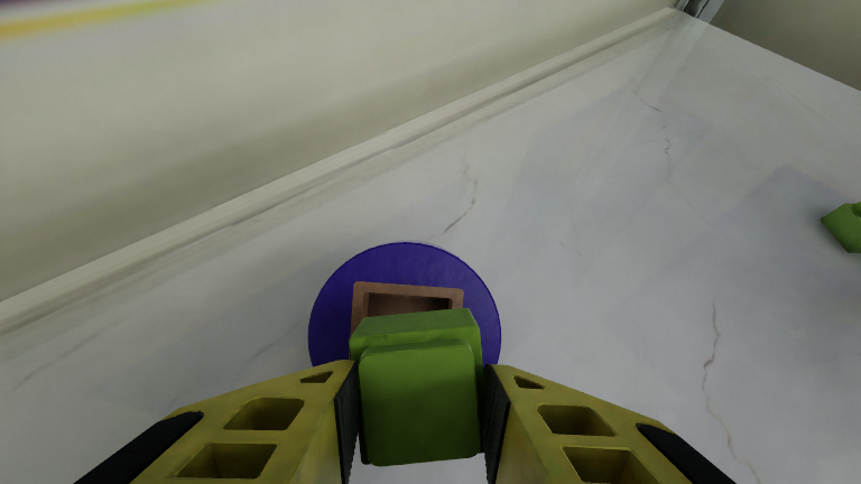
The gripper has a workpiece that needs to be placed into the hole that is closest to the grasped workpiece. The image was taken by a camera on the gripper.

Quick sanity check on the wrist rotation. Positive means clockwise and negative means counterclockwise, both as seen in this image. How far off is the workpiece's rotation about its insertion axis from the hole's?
-10°
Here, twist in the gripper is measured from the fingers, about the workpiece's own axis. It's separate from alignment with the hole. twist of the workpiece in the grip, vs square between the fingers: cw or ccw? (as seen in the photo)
ccw
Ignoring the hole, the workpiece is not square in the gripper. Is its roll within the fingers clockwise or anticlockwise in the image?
Anticlockwise
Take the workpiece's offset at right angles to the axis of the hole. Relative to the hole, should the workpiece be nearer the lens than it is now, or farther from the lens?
Farther
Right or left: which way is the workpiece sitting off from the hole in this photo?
right
